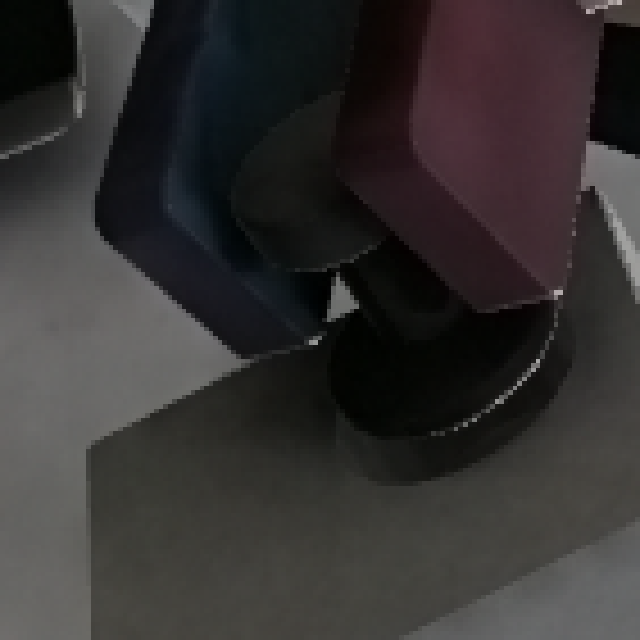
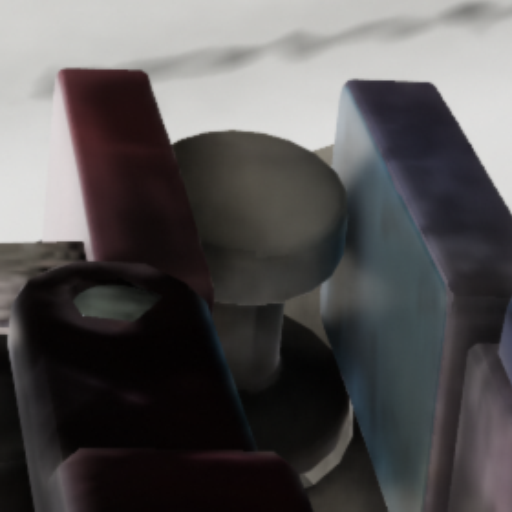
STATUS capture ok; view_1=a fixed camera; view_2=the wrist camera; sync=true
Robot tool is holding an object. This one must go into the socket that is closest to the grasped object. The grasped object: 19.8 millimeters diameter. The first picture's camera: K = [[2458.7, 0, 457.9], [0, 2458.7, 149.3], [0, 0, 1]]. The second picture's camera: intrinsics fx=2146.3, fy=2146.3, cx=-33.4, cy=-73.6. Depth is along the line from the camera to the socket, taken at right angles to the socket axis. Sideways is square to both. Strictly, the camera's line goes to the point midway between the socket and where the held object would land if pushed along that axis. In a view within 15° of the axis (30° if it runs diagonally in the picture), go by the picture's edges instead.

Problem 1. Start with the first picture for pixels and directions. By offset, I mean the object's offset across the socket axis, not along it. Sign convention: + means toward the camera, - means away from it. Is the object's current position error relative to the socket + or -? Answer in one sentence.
The error is -.

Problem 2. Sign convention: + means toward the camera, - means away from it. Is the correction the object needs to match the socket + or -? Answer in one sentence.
The correction is +.

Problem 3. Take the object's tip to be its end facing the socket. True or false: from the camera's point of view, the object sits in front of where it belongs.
False

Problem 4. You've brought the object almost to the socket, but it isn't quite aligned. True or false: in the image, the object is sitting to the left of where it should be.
False

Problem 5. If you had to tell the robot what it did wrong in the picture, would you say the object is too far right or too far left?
I'd say it's too far right.
